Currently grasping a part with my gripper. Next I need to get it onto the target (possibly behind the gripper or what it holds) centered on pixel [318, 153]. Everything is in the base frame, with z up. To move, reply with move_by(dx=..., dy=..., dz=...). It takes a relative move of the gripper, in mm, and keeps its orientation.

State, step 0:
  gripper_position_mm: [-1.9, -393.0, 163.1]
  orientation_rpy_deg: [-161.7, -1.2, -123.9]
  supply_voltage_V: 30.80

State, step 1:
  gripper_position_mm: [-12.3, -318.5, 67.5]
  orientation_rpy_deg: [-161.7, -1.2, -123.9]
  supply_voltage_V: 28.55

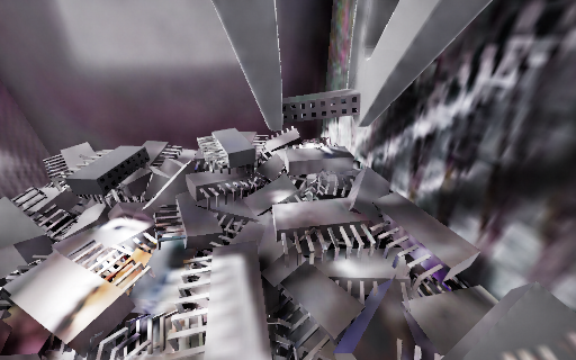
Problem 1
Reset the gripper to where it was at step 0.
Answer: move_by(dx=10.4, dy=-74.5, dz=95.6)
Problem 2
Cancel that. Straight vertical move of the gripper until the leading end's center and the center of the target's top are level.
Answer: move_by(dx=0.0, dy=0.0, dz=-12.9)
